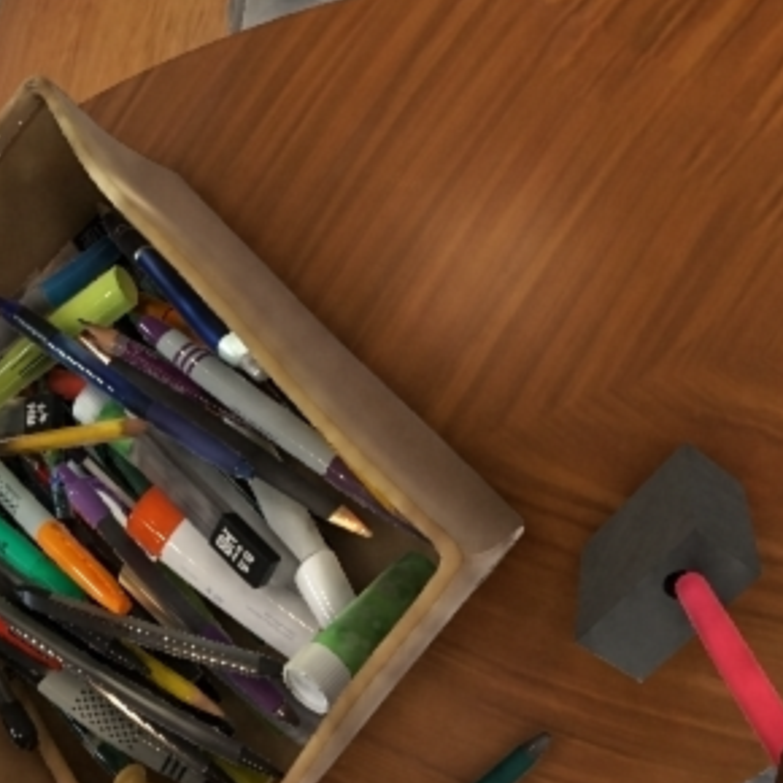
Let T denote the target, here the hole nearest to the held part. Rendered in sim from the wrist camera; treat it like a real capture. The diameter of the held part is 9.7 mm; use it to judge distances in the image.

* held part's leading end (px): (687, 580)
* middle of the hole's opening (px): (680, 585)
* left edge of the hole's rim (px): (662, 586)
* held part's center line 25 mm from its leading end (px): (721, 639)
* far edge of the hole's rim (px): (681, 599)
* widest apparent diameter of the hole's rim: 36 px
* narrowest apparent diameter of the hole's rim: 29 px
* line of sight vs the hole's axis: 37.1 degrees
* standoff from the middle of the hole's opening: 3 mm
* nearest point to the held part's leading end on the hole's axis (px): (681, 591)
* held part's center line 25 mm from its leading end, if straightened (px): (692, 637)
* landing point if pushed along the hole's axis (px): (686, 574)
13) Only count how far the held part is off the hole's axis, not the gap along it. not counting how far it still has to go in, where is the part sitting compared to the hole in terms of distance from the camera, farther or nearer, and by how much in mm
nearer, 4 mm
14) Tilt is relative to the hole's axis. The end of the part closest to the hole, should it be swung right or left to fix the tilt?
It should be swung right.
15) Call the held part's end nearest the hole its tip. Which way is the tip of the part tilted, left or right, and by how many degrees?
Left, 17.8 degrees
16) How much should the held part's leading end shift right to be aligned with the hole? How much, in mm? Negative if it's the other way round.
-2
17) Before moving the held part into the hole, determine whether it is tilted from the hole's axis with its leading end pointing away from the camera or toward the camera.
toward
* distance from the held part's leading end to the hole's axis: 4 mm
